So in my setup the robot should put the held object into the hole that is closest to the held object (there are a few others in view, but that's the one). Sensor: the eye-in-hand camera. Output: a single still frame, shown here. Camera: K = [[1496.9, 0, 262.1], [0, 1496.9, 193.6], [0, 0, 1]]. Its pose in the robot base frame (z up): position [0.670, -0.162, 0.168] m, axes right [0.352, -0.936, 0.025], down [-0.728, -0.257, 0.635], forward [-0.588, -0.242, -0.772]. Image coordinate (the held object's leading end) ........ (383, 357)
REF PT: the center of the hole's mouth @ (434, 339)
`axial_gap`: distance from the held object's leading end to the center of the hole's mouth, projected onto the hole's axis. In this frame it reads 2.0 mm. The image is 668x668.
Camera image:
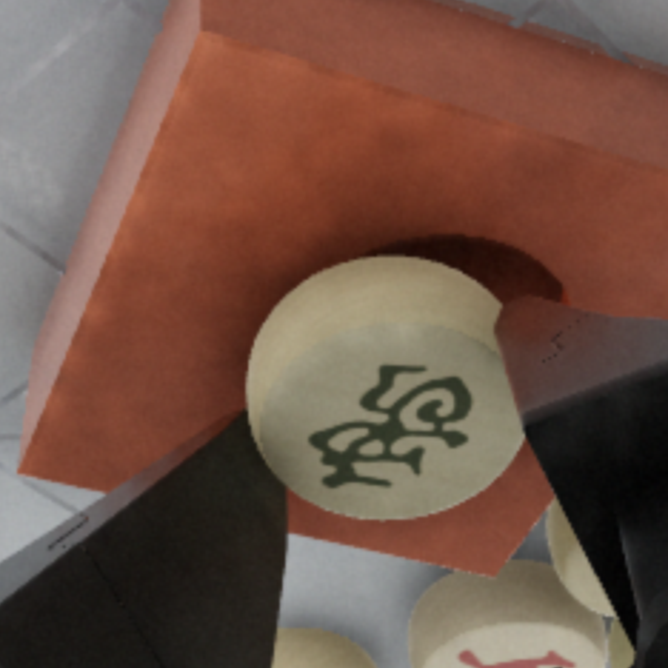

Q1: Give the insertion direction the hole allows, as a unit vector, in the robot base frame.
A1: [0.00, 0.00, -1.00]
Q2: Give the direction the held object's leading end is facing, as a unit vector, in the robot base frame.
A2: [-0.08, -0.04, -1.00]
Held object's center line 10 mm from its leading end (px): (390, 408)
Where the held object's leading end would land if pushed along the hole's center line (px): (382, 346)
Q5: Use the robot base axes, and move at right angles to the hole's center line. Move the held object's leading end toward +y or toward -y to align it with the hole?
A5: -y
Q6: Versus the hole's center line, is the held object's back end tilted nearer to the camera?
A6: Yes
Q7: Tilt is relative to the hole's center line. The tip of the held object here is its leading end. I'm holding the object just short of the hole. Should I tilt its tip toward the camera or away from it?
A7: Toward the camera.
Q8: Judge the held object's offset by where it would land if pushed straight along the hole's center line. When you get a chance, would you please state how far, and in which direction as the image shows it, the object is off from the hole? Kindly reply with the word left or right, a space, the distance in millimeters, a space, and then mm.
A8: left 6.9 mm
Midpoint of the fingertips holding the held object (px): (395, 376)
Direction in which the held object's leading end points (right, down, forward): [-0.02, -0.56, 0.83]
